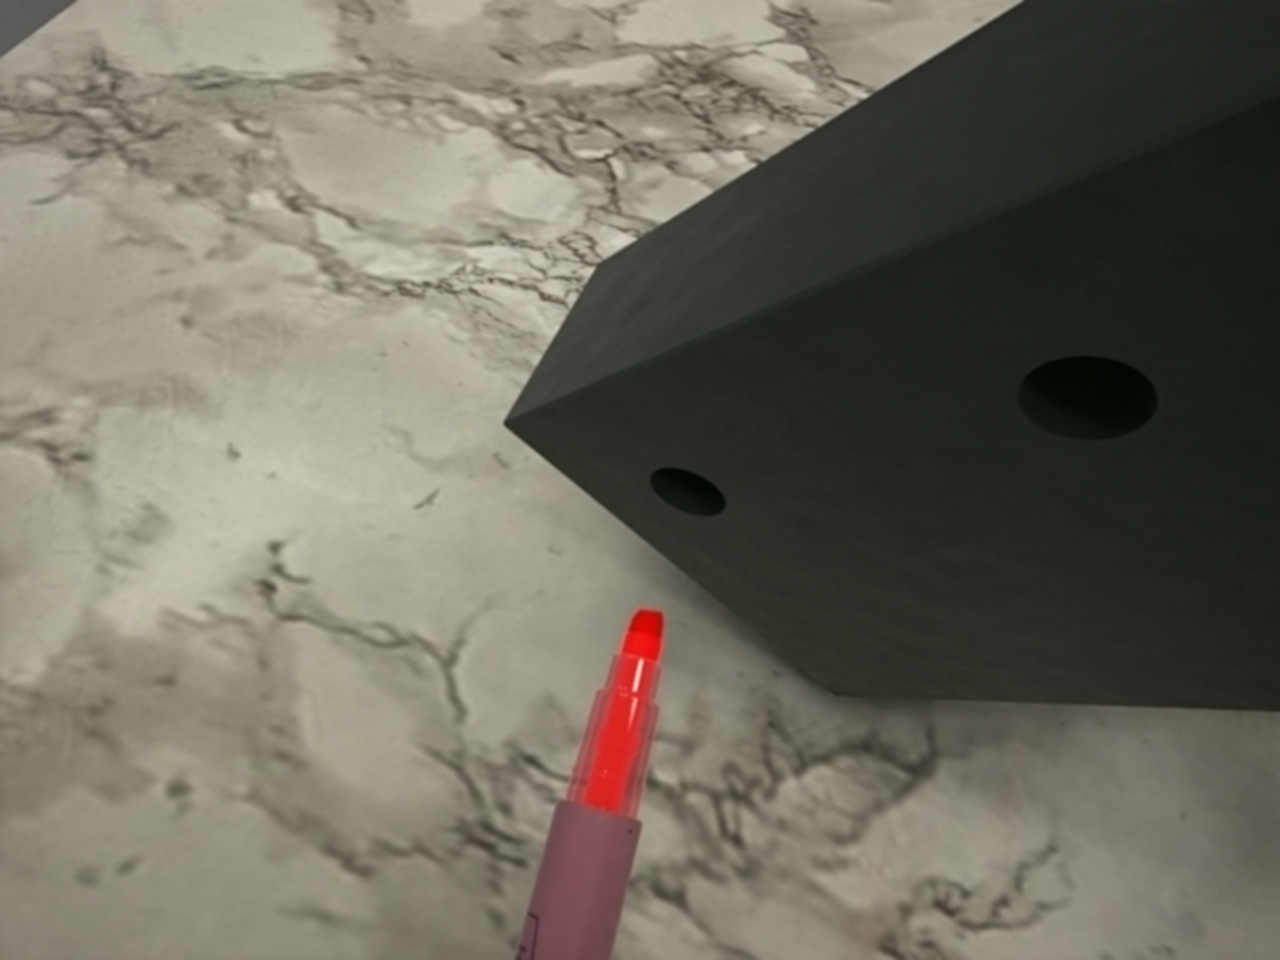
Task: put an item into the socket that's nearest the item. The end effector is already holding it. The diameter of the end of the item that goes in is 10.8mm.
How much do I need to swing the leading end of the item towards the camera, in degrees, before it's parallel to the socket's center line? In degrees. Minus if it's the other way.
-7

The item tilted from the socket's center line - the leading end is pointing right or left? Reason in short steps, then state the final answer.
Leading end at (652, 605)
30 mm back along its center line: (591, 844)
If it were straight, that would be at (556, 830)
The difference has a component of 39.4 px right
At about 8.55 px/mm, that's 39.4 / 8.55 = 4.6 mm
Its tail end leans asin(4.6 / 30) = 9° that way, so its leading end points left
=> Left

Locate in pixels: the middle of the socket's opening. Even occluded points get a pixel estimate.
(687, 492)

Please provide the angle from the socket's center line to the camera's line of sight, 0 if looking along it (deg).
61°

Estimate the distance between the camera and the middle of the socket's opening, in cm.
12.1 cm

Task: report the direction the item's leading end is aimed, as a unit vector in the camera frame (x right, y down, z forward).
[0.25, -0.90, 0.37]

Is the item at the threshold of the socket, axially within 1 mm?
No

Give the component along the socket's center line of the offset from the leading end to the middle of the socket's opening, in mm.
18.1 mm

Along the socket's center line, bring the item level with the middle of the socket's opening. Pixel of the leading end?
(699, 496)
